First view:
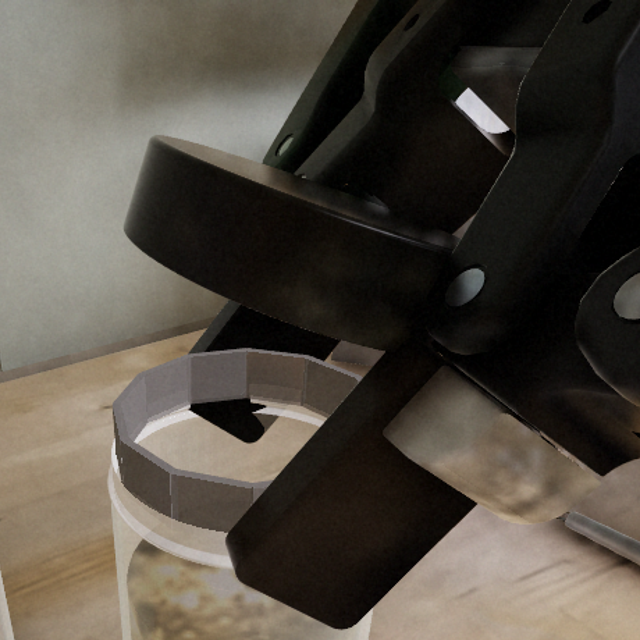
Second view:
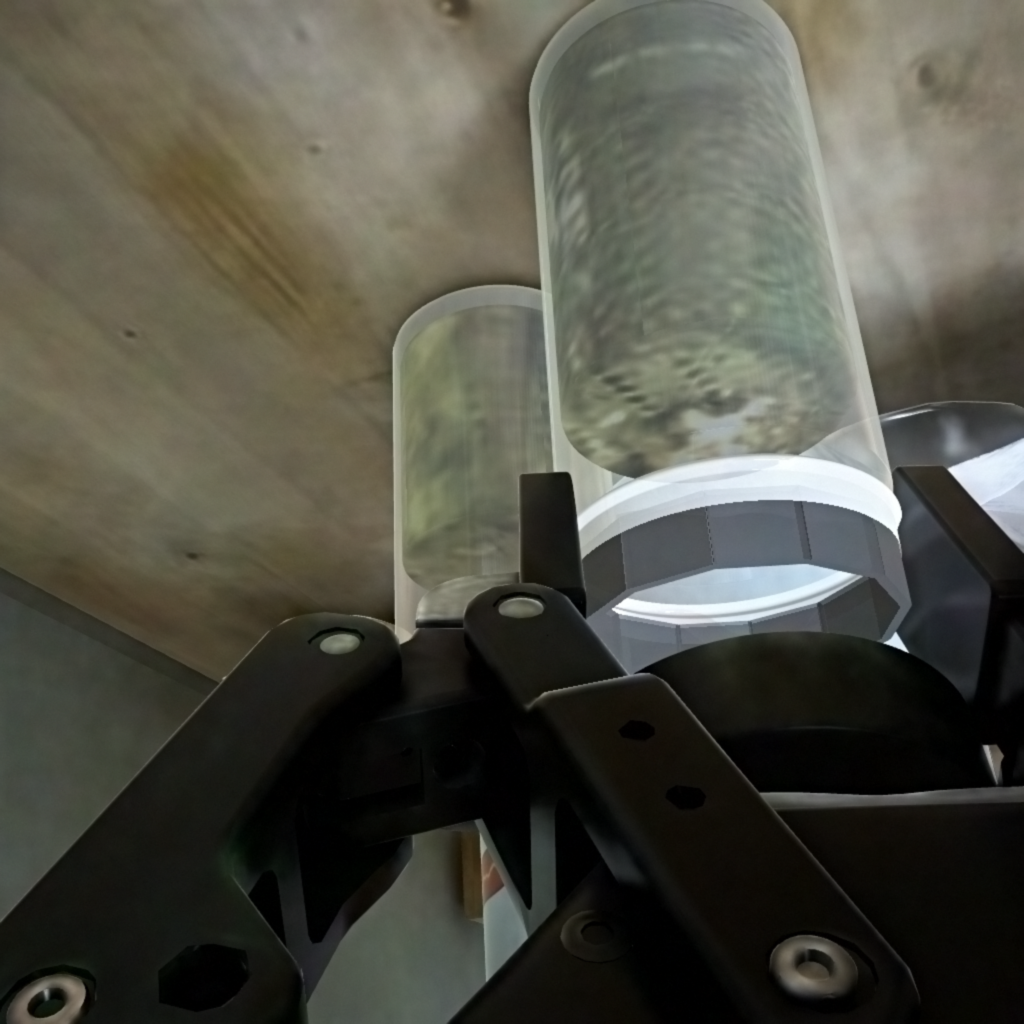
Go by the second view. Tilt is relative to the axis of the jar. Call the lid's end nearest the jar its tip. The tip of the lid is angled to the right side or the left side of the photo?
It is angled to the left side.

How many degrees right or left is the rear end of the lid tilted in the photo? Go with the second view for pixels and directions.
2° right.

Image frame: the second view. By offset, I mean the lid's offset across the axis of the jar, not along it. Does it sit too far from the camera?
No.

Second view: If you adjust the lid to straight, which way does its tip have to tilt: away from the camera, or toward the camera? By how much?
Toward the camera, 20 degrees

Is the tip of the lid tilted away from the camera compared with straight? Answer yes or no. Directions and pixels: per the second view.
yes

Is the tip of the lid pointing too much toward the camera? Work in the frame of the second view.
No
